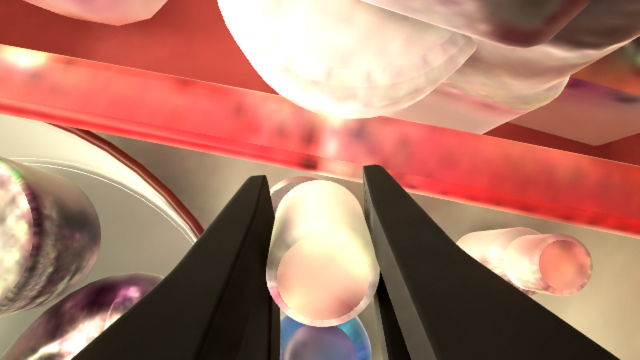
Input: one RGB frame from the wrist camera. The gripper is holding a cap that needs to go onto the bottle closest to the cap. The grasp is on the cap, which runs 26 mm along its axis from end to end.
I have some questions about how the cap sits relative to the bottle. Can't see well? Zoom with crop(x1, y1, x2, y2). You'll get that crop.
crop(200, 130, 390, 320)
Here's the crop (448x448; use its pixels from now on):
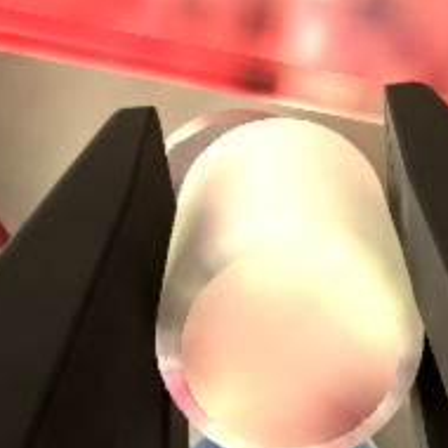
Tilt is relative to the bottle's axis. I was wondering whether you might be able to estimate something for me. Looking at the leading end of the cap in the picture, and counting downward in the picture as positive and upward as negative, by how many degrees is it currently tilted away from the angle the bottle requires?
-21°
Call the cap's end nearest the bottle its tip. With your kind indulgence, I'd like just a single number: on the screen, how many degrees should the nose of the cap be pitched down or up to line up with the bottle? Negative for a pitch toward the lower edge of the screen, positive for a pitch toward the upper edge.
-21°
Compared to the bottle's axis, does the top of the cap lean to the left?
no
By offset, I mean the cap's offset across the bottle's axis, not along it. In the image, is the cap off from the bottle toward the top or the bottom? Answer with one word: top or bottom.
bottom
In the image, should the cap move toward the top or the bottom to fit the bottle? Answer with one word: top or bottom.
top
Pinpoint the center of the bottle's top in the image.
[228, 194]
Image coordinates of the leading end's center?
[280, 214]
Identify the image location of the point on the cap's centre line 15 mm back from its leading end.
[285, 283]
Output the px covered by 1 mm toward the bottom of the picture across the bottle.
11.7
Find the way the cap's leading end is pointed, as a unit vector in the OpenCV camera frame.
[-0.02, -0.25, 0.97]
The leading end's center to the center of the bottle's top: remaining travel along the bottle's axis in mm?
Unclear from nearly end-on: probably 3 to 15 mm. A look from the side would help.
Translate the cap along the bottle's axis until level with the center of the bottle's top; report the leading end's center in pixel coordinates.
[281, 217]
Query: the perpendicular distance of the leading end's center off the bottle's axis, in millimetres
4.9
